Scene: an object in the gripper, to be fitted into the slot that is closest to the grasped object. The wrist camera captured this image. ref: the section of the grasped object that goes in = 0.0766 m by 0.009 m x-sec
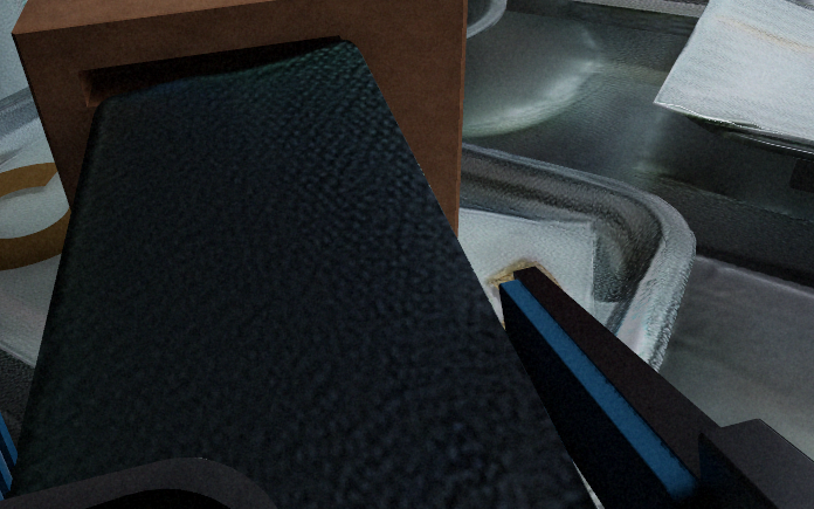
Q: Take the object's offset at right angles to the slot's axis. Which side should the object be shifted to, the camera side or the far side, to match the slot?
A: The far side, 1.8 mm.
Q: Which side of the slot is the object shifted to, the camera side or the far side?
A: The camera side, 1.8 mm.
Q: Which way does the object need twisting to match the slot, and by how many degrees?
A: Clockwise, 7°
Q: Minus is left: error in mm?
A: 4.0 mm
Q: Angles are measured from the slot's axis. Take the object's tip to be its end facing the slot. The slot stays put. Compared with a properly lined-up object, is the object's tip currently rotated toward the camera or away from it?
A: The tip is rotated 2° toward the camera.
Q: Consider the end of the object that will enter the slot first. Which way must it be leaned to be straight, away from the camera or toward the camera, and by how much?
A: Away from the camera, 2°
